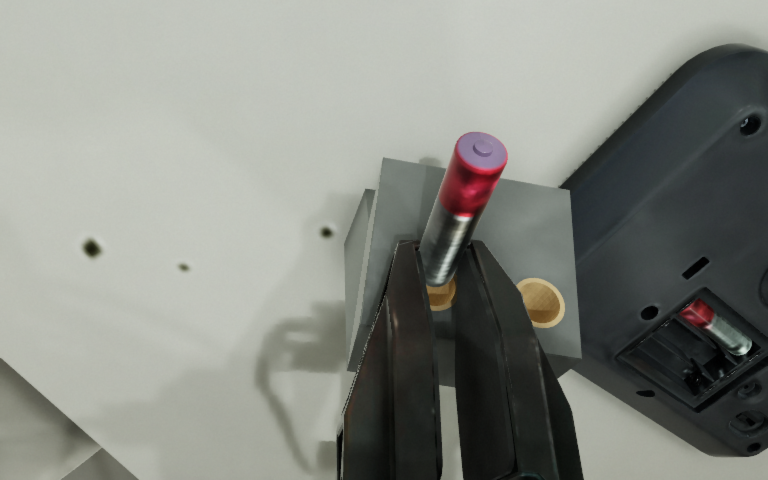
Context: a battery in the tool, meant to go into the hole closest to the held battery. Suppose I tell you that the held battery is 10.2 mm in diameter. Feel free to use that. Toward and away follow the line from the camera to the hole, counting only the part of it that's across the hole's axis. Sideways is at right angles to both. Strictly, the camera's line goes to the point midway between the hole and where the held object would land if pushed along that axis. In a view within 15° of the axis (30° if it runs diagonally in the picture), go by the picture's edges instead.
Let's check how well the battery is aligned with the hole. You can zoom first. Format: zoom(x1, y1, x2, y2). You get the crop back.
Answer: zoom(320, 160, 510, 350)
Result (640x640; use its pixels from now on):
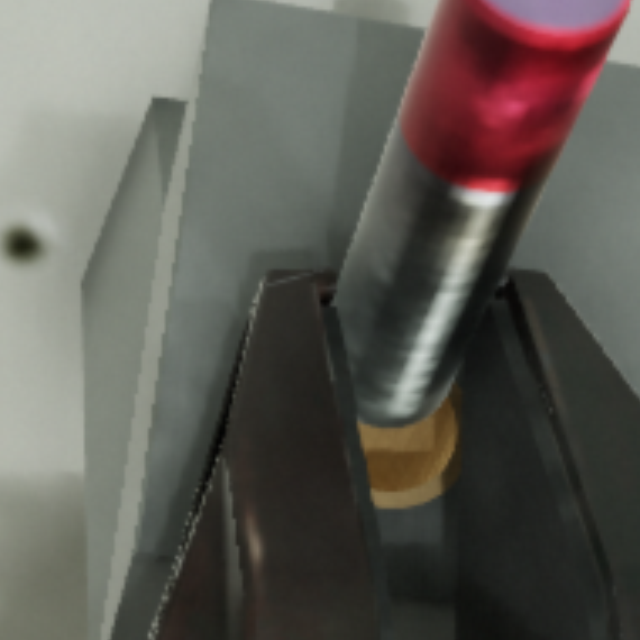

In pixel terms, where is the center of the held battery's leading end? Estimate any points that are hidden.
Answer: (378, 373)

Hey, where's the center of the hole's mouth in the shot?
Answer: (382, 421)

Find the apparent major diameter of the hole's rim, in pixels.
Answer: 152

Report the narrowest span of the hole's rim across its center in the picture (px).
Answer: 132

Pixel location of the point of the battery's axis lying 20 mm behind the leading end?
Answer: (445, 213)

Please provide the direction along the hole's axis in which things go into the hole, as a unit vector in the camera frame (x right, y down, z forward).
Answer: [-0.14, 0.50, 0.85]

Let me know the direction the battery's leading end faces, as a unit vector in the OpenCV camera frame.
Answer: [-0.15, 0.57, 0.81]

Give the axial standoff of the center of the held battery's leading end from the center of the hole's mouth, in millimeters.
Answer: 3

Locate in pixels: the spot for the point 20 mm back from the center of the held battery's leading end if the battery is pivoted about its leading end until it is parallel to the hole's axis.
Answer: (444, 232)

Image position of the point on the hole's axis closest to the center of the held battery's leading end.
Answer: (392, 401)

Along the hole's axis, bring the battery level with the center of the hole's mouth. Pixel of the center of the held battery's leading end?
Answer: (369, 394)

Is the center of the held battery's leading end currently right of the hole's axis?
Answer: No

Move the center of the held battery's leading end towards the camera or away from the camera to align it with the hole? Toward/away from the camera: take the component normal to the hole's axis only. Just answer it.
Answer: Towards

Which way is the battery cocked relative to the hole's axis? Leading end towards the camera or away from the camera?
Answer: Towards

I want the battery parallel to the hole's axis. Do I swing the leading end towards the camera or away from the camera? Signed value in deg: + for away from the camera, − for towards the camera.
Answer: 4
